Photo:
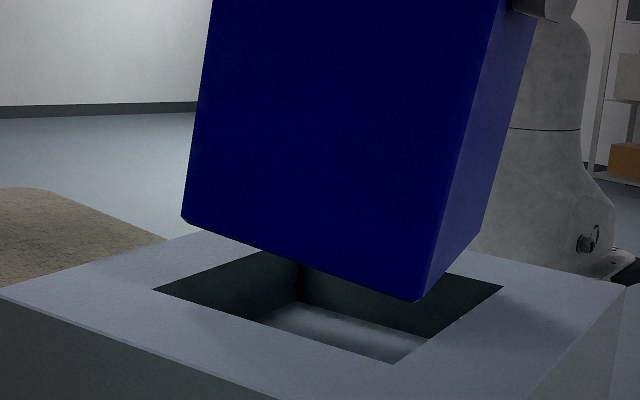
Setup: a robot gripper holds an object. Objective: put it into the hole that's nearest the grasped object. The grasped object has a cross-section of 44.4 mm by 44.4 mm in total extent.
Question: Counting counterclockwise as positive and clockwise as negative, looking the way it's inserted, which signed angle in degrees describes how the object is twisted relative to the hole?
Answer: 9°

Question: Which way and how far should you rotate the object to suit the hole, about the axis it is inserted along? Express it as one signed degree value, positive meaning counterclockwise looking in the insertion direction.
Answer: -9°

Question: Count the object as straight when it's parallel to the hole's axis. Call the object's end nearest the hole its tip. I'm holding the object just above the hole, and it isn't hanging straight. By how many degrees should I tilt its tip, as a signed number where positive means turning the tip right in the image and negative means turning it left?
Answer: 7°

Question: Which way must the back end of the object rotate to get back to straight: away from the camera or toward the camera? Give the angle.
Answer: Away from the camera, 6°

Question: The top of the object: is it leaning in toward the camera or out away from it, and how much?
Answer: In toward the camera, 6 degrees
